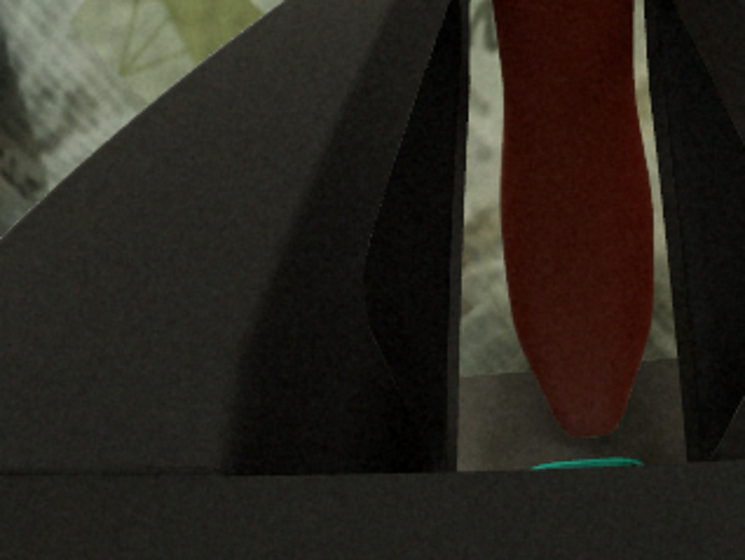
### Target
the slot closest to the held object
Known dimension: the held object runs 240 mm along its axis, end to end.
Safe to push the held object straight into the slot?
No. Swing the held object's back end 8° farther from the camera, pivoting on its leading end. Move the held object 2.1 mm left and 11.1 mm closer to the camera. Then guide it straight in.
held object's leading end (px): (590, 431)
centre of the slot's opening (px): (584, 486)
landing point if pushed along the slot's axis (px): (590, 440)
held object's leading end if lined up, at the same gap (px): (583, 477)
